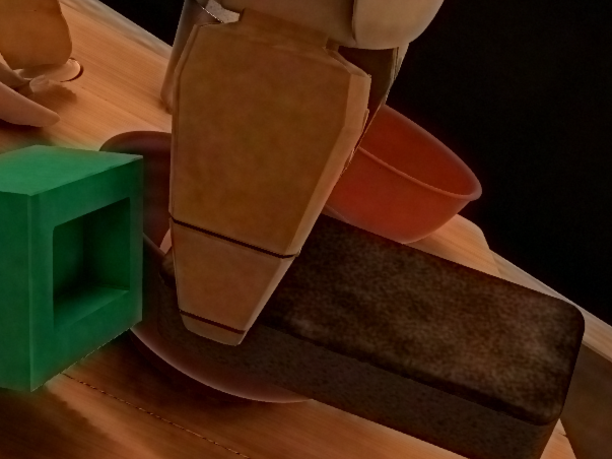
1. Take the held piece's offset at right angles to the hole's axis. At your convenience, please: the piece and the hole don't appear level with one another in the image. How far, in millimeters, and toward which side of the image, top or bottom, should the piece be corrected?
Toward the bottom, 6.4 mm
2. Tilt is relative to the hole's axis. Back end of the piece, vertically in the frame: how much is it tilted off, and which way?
13°, down
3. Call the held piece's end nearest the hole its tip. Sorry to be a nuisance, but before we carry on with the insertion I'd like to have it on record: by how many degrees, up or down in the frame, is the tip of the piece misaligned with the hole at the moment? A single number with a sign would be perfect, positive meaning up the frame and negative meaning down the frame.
+13°
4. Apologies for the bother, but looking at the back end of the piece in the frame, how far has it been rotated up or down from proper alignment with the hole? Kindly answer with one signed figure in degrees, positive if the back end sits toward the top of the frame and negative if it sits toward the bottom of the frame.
-13°
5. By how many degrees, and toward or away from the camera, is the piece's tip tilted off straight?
7 degrees, toward the camera.
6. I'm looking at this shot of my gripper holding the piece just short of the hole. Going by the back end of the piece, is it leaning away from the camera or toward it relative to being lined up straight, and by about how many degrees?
Away from the camera, 7°
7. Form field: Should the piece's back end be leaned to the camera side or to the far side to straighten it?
The back end should be leaned 7° to the camera side.
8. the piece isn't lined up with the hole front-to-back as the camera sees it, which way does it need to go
forward, toward the camera
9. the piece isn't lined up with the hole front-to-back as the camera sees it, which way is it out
back, away from the camera
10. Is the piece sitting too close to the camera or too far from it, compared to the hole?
Too far
